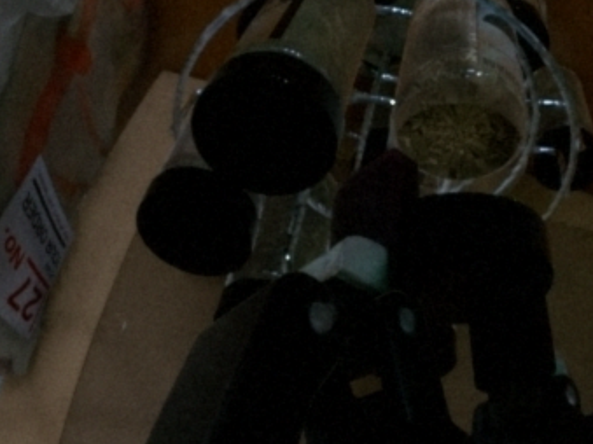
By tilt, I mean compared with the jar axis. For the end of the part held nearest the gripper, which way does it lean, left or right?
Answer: right
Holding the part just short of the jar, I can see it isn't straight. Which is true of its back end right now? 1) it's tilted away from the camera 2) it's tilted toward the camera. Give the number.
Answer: 1
